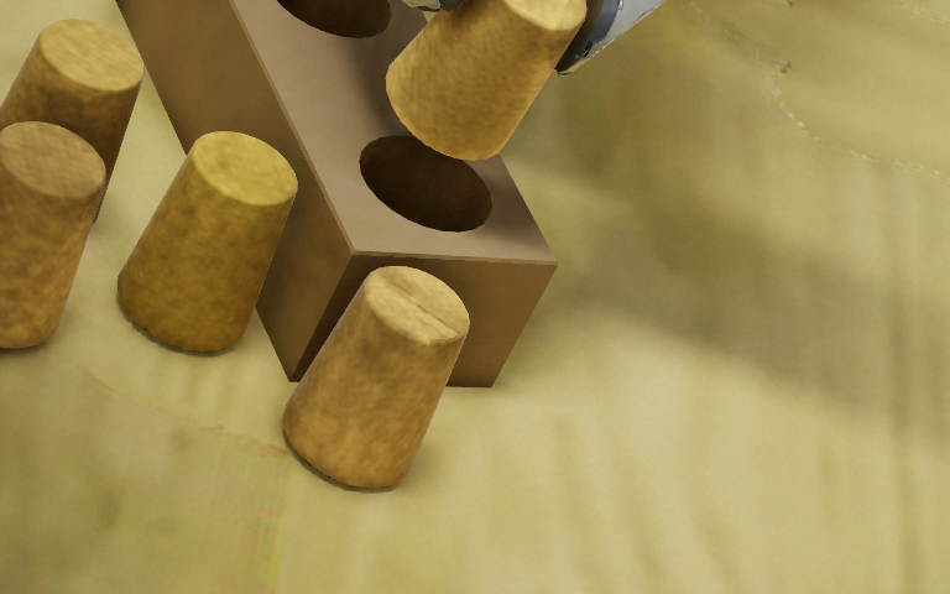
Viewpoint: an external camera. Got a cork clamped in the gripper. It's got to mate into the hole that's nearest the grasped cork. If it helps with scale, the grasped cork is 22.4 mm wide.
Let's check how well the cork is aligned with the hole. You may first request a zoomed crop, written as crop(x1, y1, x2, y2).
crop(260, 0, 640, 380)
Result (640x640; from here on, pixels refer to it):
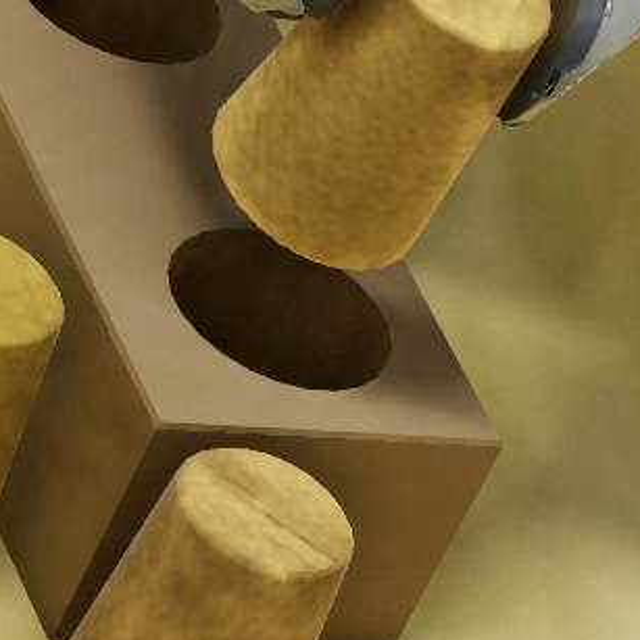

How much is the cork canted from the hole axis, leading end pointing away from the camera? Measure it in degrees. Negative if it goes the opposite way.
6

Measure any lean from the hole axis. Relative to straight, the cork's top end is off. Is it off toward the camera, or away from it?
toward

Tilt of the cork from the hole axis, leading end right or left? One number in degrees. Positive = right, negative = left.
-9

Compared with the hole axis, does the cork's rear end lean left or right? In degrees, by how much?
right, 9 degrees
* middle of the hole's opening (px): (280,308)
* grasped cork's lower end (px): (312,182)
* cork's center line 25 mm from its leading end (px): (442,12)
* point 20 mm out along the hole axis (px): (359,152)
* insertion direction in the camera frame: [-0.38, 0.72, 0.57]
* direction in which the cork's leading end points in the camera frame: [-0.49, 0.59, 0.64]
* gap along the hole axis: 14.8 mm
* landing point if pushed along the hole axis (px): (254,297)
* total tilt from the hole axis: 10 degrees
